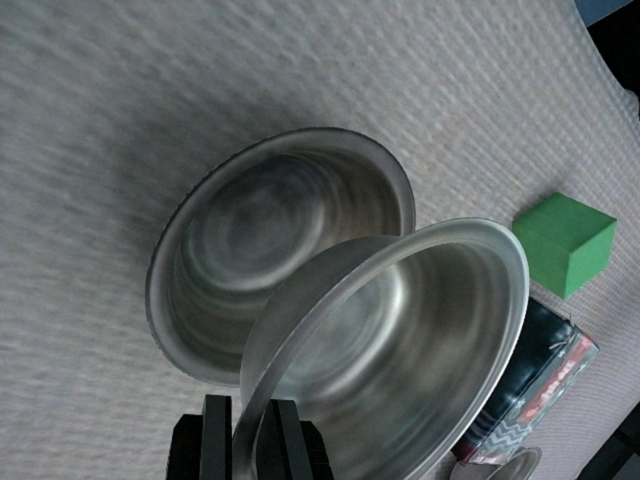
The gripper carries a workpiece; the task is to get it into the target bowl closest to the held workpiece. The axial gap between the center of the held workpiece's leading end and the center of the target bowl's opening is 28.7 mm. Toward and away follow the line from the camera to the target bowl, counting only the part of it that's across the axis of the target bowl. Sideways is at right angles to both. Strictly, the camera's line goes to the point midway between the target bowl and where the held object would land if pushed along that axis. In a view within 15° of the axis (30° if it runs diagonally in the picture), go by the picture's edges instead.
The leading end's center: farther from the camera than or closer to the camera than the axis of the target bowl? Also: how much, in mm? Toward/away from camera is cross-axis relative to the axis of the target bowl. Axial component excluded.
5.8 mm farther

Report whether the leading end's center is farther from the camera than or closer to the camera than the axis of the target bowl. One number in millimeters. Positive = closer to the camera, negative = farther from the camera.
-5.8

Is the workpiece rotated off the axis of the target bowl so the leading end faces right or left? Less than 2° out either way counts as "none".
left

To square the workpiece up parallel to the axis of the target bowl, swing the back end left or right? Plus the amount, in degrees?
5° left

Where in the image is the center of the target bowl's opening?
(299, 272)

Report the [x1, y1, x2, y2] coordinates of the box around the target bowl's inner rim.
[165, 145, 403, 375]

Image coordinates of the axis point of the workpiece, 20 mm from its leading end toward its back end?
(358, 352)

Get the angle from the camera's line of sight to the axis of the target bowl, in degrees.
45

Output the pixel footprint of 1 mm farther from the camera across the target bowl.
1.6

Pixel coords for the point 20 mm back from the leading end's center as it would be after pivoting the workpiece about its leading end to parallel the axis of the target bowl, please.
(355, 355)

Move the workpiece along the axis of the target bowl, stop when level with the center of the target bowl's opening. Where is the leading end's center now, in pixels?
(296, 286)
